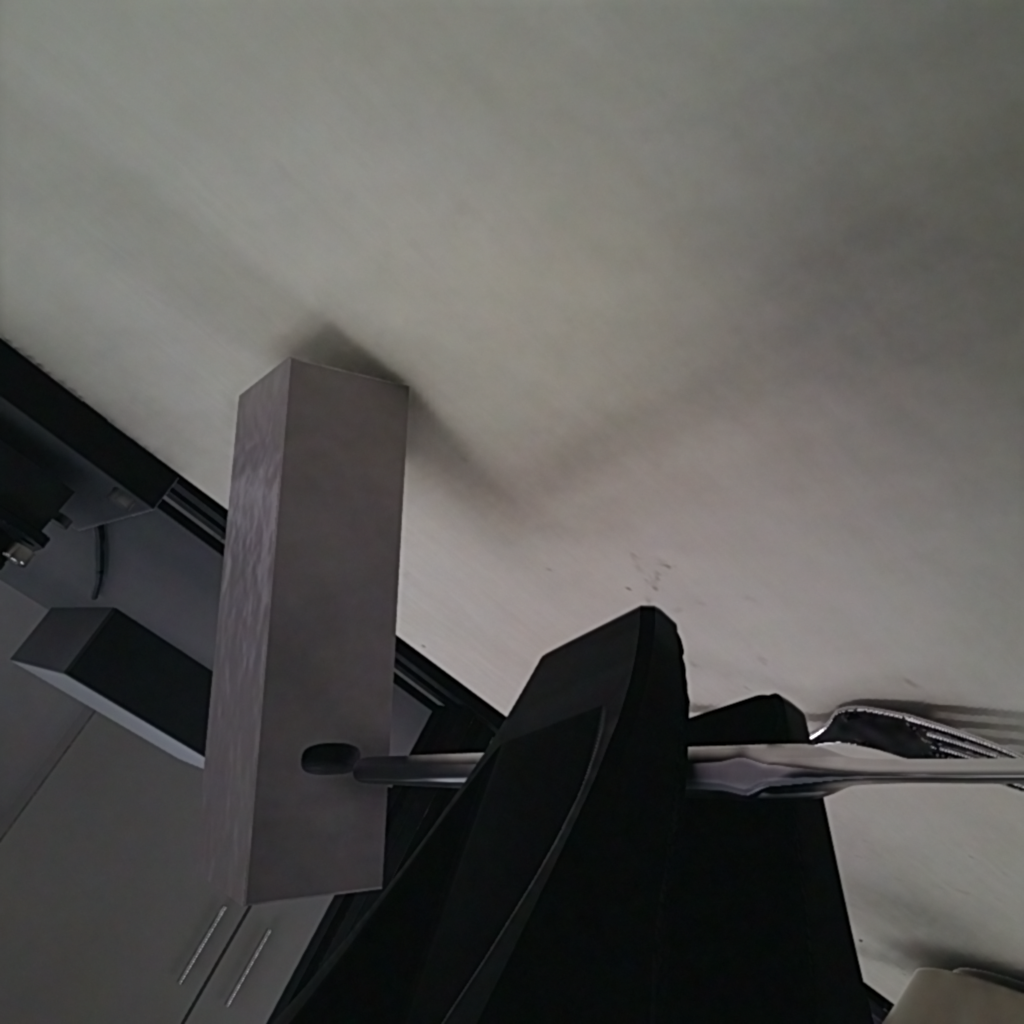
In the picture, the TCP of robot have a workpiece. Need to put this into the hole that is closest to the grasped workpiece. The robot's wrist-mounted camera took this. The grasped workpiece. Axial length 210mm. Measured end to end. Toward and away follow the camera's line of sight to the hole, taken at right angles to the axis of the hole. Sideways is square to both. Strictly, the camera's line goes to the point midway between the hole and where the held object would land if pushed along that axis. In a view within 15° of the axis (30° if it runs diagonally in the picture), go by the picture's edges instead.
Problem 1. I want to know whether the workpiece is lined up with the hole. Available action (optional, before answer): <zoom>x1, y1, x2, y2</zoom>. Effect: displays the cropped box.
<zoom>230, 660, 490, 920</zoom>
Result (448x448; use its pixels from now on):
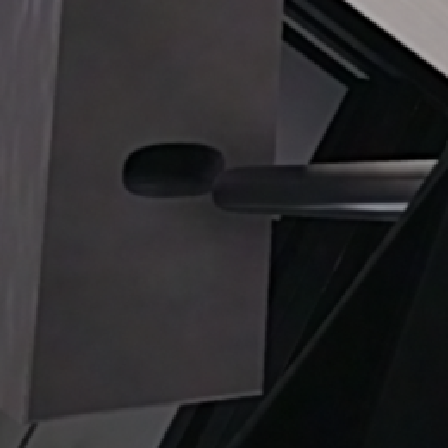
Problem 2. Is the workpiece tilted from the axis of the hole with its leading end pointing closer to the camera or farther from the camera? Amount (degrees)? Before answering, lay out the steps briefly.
If it were straight, the workpiece would be seen about 27° from end-on
It's seen about 19° from end-on
Its tail end leans 27 - 19 = 8° closer to the camera, so its leading end points farther from the camera
Answer: 8° farther
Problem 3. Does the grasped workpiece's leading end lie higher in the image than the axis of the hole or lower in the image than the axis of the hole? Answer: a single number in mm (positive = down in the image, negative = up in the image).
+0.2
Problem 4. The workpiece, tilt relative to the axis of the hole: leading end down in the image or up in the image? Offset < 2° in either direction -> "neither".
Down
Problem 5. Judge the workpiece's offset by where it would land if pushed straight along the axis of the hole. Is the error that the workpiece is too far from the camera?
Yes
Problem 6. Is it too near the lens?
No
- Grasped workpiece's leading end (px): (247, 189)
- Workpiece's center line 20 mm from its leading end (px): (312, 188)
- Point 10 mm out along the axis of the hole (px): (212, 179)
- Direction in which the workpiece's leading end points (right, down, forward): [-0.47, 0.26, 0.84]
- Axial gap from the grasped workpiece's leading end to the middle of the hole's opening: 4.0 mm
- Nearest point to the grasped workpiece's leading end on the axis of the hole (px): (189, 173)
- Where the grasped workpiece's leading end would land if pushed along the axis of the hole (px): (231, 185)
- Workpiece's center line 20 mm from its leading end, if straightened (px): (334, 210)
